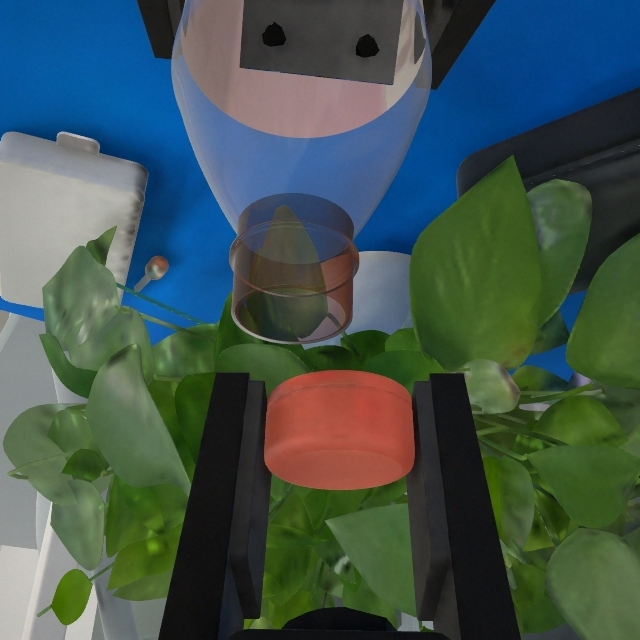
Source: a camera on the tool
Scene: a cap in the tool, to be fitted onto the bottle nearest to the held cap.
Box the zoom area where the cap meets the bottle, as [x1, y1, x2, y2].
[110, 260, 440, 590]
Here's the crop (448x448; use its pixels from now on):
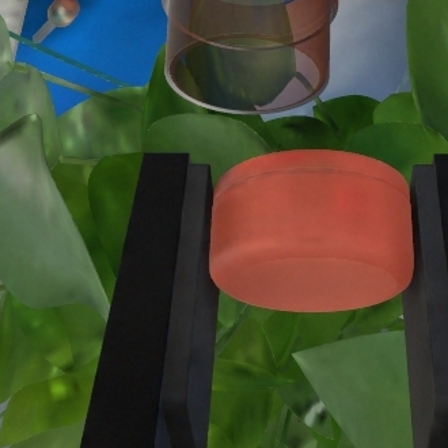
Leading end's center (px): (311, 190)
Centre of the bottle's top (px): (247, 77)
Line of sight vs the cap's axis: 66 degrees
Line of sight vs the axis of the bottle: 60 degrees
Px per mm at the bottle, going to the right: 6.5
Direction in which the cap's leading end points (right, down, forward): [0.01, -0.86, 0.51]
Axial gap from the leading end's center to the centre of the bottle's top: 16 mm
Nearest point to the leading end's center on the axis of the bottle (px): (242, 169)
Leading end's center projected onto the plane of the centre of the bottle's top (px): (312, 101)
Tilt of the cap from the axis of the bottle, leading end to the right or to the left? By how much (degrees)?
1 degree left
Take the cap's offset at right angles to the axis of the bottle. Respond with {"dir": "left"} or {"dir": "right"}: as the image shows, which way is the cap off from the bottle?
{"dir": "right"}
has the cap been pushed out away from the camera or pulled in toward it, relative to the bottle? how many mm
pushed out away from the camera, 7 mm
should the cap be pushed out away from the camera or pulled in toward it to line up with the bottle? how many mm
pulled in toward the camera, 7 mm
